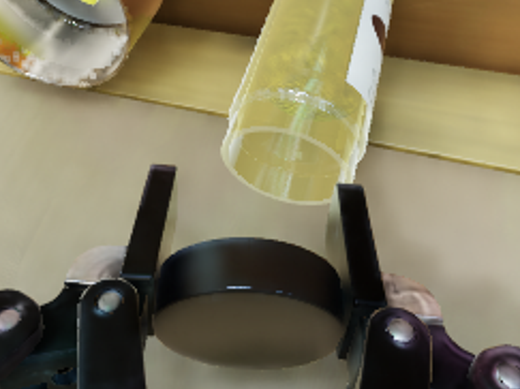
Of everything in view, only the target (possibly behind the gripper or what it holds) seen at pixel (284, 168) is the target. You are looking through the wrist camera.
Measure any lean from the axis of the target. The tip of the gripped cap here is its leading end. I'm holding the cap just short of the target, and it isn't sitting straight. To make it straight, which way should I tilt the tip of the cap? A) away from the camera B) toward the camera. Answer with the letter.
B
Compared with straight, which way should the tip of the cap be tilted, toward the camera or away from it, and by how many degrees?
Toward the camera, 8°
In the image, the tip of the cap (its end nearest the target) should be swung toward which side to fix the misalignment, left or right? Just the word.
right
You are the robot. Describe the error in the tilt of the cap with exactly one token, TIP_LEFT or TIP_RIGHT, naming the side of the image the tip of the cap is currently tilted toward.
TIP_LEFT
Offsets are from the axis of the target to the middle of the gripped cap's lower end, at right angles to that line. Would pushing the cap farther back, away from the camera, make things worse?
No
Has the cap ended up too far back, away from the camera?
No
